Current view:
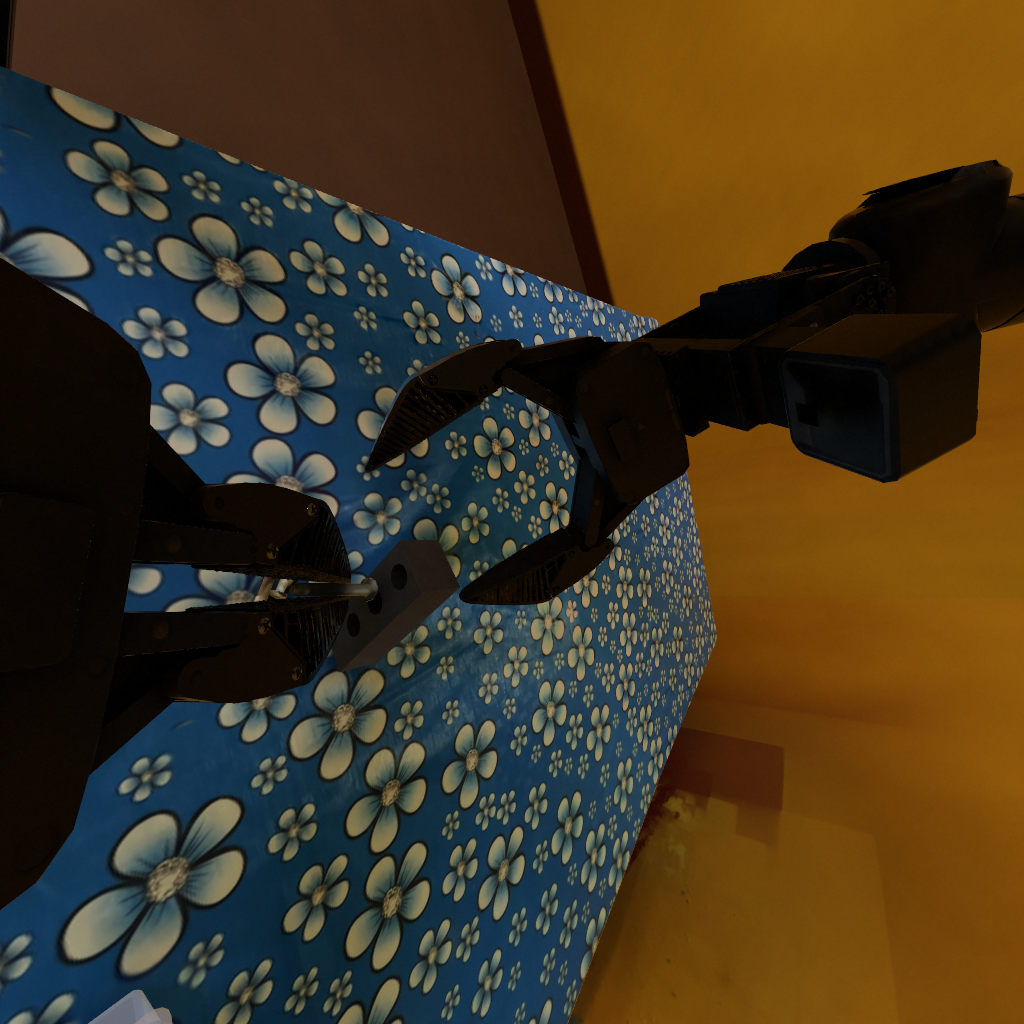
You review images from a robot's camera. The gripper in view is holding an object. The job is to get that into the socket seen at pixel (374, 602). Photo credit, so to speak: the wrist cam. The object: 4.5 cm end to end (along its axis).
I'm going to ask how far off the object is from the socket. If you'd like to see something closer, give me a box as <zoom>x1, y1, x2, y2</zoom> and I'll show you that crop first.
<zoom>250, 520, 410, 680</zoom>
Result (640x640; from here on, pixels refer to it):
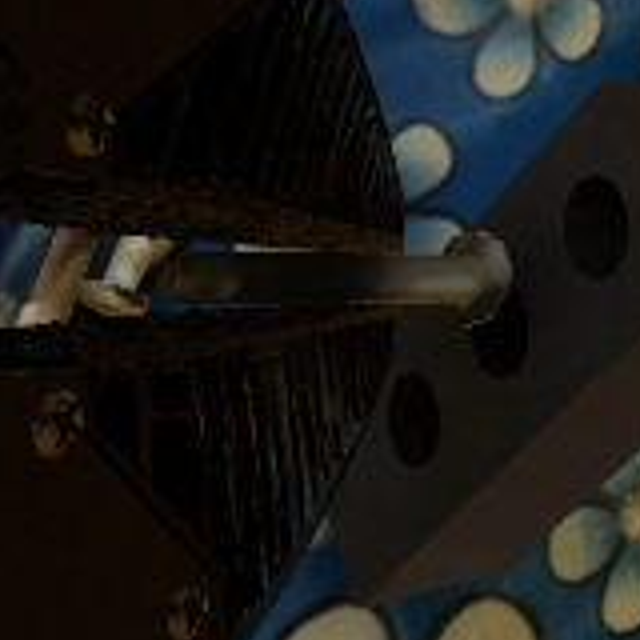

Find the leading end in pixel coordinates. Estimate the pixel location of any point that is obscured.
(487, 277)

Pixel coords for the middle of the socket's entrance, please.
(499, 328)

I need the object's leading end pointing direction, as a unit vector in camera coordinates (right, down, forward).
[0.42, 0.16, 0.89]

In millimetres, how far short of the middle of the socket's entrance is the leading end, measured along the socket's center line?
7 mm

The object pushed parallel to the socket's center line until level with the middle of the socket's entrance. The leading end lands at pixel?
(532, 272)

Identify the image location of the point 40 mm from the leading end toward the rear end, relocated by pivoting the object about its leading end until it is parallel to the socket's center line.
(157, 315)

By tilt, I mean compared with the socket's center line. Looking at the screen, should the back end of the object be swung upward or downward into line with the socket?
downward

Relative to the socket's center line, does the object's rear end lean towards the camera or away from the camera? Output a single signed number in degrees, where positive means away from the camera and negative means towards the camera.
-14

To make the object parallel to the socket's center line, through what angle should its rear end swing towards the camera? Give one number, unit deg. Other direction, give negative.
-14

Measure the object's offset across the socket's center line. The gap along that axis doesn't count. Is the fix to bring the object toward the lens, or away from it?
Away from the lens, 8 mm.

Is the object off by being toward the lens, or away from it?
Toward the lens, 8 mm.

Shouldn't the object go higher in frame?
No

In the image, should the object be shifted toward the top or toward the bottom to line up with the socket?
Toward the bottom
